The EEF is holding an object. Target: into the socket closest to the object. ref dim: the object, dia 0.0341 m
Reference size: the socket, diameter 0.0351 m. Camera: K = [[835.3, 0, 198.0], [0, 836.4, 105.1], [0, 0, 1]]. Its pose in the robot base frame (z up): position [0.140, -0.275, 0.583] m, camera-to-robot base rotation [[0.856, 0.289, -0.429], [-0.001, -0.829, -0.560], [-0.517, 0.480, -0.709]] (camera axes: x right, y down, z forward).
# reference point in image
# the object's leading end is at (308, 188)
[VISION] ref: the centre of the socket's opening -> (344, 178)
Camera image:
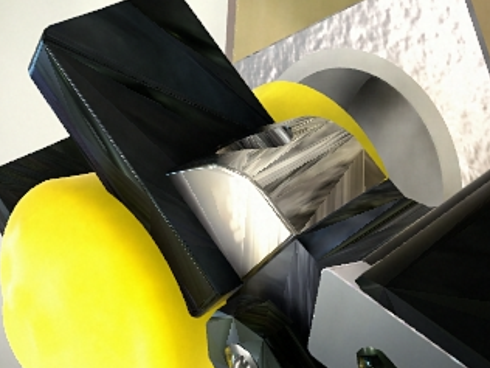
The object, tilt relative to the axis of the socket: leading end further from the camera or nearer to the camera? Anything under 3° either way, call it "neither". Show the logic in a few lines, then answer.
If it were straight, the object would be seen about 42° from end-on
It's seen about 51° from end-on
Its tail end leans 51 - 42 = 9° further from the camera, so its leading end points nearer to the camera
Answer: Nearer
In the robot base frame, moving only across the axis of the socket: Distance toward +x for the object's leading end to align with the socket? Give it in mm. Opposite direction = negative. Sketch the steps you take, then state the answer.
Move toward the bottom of the picture ≈ -0.1 mm, along [0.54, -0.73, 0.42]
Move further from the camera ≈ 0.5 mm, along [-0.78, -0.62, -0.07]
x: -0.1 × 0.54 + 0.5 × -0.78 = -0.4 mm
Answer: -0.4
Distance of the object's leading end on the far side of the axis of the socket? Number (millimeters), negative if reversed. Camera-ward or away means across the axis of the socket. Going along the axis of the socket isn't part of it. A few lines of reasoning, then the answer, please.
Leading end at (308, 188), socket at (344, 178)
Gap along the axis ≈ 9.5 mm
Pushed straight in, it lands at (347, 178)
Its miss has a component of 2.3 px nearer to the camera
Scale that way ≈ 4.93 px/mm
Offset = 2.3 / 4.93 = 0.5 mm
Answer: -0.5
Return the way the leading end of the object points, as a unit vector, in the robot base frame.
[0.31, -0.06, -0.95]
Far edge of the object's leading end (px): (243, 202)
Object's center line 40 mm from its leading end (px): (87, 308)
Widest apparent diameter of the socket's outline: 224 px
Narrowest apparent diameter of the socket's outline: 174 px
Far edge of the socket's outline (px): (268, 197)
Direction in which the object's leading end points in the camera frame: [0.76, -0.31, 0.57]
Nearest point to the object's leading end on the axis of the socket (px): (305, 188)
